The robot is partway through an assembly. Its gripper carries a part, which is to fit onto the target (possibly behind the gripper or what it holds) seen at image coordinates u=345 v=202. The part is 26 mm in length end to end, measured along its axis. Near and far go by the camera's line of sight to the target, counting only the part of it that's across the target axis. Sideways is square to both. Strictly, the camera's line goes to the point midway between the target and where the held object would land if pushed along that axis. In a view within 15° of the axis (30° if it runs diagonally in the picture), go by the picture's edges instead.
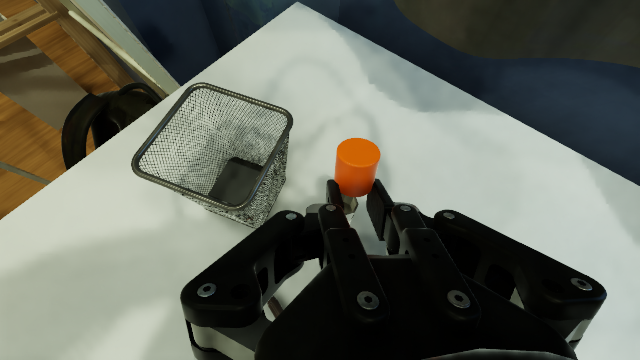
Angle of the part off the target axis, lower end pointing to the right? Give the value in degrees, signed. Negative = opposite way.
7
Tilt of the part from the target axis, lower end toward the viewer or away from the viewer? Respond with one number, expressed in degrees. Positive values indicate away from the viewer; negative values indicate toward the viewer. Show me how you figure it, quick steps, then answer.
Lower end at (353, 182)
20 mm back along its center line: (357, 159)
If it were straight, that would be at (358, 168)
The difference has a component of 9.2 px away from the viewer
At about 1.57 px/mm, that's 9.2 / 1.57 = 5.9 mm
Its rear end leans asin(5.9 / 20) = 17° that way, so its lower end points toward the viewer
Answer: -17
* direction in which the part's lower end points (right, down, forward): [-0.02, 0.68, 0.74]
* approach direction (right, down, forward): [-0.03, 0.41, 0.91]
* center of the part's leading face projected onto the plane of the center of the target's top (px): (346, 203)
